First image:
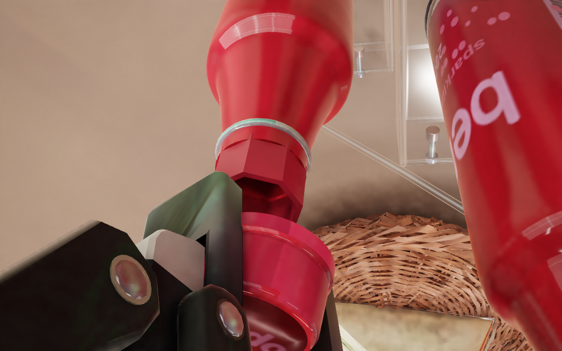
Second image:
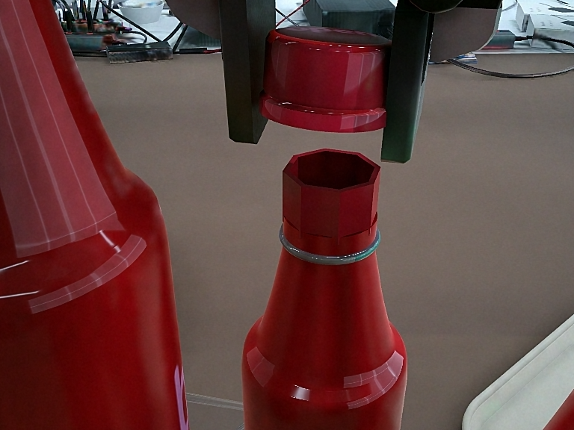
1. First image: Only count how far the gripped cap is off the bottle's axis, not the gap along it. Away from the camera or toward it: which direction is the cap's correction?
Away from the camera.
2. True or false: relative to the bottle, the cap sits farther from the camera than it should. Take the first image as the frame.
False
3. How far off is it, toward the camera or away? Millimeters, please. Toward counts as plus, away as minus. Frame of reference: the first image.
+3 mm
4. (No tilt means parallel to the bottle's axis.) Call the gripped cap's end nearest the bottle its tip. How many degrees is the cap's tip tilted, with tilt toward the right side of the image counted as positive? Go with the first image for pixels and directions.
7.8°
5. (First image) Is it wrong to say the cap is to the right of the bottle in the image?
No
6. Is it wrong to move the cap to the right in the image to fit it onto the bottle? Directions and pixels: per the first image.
Yes
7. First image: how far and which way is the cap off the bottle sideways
5 mm right
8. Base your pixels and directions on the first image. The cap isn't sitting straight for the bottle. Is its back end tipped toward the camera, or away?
Away
